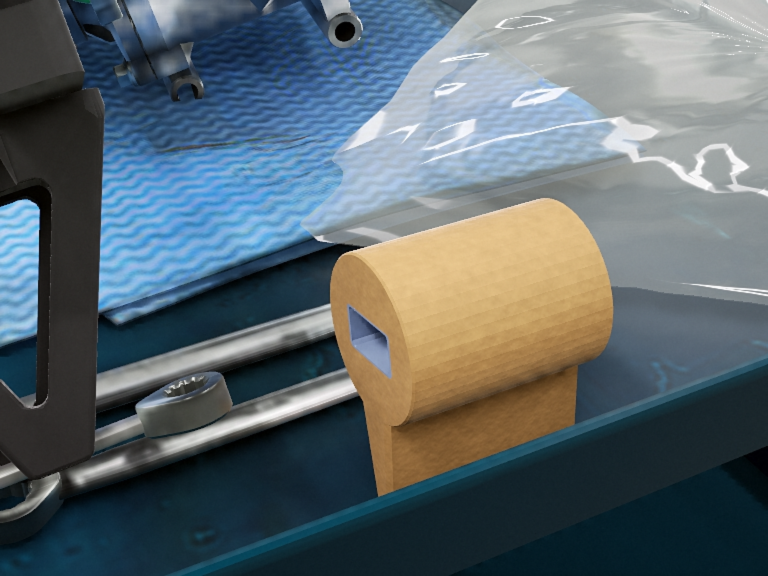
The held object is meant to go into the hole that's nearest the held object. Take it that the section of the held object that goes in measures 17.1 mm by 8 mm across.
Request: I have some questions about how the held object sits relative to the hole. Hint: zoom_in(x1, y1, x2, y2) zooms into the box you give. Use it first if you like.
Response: zoom_in(0, 100, 400, 500)
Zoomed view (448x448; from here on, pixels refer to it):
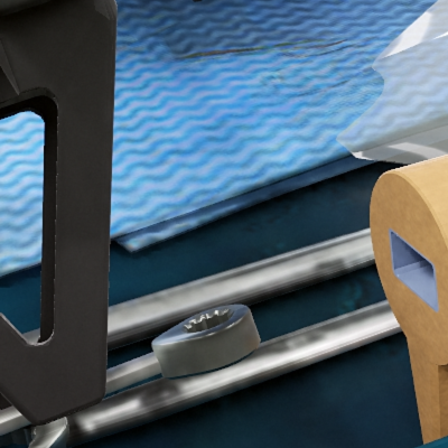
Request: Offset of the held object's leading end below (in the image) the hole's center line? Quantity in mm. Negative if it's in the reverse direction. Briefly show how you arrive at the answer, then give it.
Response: Leading end at (254, 323), hole at (413, 269)
Gap along the axis ≈ 35.5 mm
Pushed straight in, it lands at (410, 274)
Its miss has a component of 3.9 px toward the bottom of the picture
Scale that way ≈ 4.74 px/mm
Offset = 3.9 / 4.74 = 0.8 mm
Answer: +0.8
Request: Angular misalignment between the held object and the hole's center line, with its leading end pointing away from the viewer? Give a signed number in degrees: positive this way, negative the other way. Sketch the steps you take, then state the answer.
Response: If it were straight, the held object would be seen about 75° from end-on
It's seen about 84° from end-on
Its rear end leans 84 - 75 = 9° away from the viewer, so its leading end points toward the viewer
Answer: -9
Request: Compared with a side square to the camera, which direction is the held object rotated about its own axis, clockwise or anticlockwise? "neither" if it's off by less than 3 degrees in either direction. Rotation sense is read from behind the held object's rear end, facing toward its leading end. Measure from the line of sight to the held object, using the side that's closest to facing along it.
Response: clockwise
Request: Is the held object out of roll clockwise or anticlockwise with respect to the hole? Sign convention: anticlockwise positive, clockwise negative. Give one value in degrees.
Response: +14
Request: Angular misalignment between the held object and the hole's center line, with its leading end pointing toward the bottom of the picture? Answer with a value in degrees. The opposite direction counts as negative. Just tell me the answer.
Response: -4
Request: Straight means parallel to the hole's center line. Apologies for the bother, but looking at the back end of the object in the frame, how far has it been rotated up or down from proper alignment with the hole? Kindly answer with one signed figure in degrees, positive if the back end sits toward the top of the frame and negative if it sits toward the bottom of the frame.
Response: -4°
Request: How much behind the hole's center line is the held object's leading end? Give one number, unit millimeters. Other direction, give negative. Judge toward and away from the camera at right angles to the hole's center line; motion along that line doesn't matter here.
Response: +2.1
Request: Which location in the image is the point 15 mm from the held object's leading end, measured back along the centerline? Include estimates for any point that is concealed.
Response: (184, 351)
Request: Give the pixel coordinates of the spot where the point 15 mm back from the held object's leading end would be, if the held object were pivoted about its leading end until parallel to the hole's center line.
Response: (183, 345)
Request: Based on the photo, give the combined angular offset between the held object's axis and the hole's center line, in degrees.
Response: 9
